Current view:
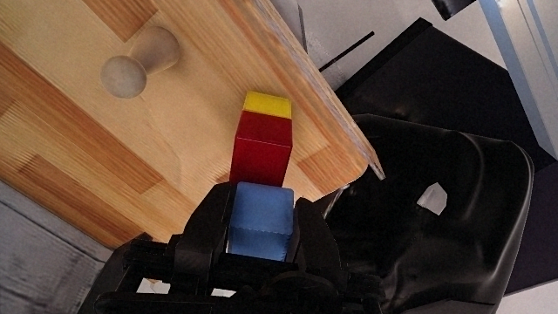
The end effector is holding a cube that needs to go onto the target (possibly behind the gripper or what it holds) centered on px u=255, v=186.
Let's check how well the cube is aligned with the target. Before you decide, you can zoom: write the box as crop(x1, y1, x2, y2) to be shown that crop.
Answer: crop(170, 80, 370, 280)
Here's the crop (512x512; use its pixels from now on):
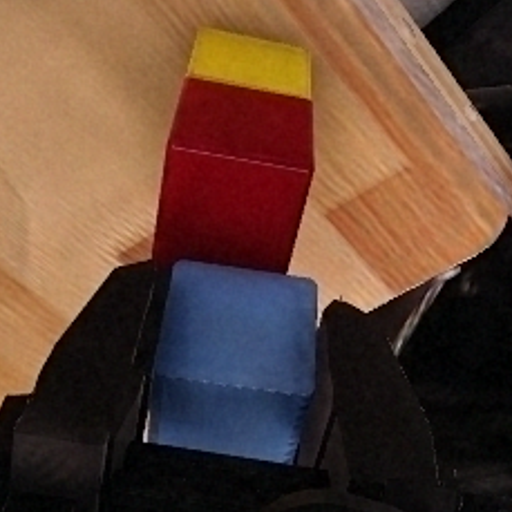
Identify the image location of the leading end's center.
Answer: [238, 312]
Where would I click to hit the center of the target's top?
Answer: [218, 271]
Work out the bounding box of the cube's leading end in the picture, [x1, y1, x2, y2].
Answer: [167, 257, 317, 361]
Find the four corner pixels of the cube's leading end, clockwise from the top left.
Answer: [175, 257], [317, 278], [294, 361], [167, 343]
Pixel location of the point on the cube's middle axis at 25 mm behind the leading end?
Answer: [227, 411]
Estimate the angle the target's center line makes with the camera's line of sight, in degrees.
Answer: 40 deg
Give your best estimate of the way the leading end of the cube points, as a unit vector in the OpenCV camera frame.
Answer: [0.05, -0.67, 0.74]
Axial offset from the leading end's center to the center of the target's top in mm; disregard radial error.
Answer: 3.9 mm
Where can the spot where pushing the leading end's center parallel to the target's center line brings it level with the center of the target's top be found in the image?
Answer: [239, 300]
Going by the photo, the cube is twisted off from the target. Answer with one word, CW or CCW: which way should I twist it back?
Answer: CW
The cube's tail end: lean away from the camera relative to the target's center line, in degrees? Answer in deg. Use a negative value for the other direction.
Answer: 8
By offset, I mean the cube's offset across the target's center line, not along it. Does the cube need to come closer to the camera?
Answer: Yes.
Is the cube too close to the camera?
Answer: No.
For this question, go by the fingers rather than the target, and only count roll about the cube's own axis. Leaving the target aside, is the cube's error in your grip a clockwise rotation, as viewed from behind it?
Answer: No
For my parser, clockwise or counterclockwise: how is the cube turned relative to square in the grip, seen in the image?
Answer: counterclockwise
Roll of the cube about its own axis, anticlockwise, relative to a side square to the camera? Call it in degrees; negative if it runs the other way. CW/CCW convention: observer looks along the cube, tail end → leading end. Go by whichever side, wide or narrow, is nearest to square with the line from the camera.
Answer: -2
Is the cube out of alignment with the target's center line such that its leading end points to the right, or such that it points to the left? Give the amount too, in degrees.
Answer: Right, 1 deg
